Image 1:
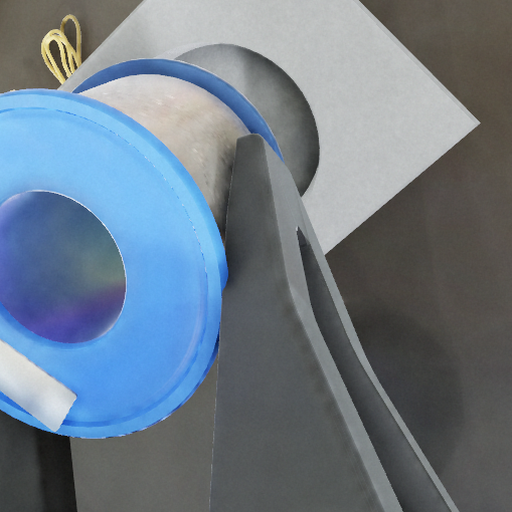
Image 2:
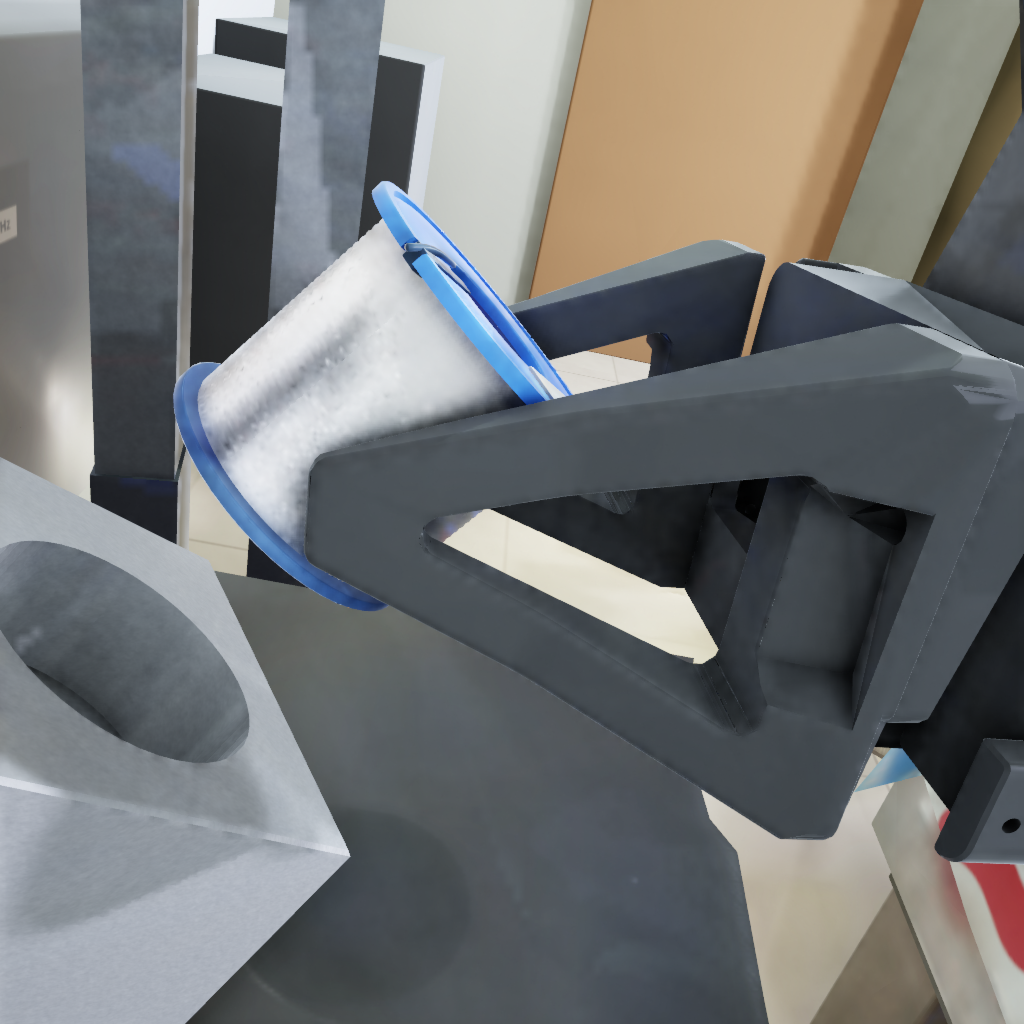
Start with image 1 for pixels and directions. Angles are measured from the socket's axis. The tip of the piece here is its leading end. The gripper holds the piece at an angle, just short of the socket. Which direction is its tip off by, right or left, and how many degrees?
Right, 9 degrees

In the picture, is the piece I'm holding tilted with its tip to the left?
No

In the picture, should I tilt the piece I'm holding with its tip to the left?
Yes

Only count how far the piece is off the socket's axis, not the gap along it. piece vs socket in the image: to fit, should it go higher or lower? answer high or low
high

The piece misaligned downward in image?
Yes

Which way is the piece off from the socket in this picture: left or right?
left

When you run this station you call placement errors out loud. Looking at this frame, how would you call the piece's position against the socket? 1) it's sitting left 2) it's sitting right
1

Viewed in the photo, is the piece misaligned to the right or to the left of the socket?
Left

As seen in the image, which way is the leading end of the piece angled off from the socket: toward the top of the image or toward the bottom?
top

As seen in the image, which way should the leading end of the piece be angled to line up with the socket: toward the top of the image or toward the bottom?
bottom

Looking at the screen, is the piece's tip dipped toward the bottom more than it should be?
No
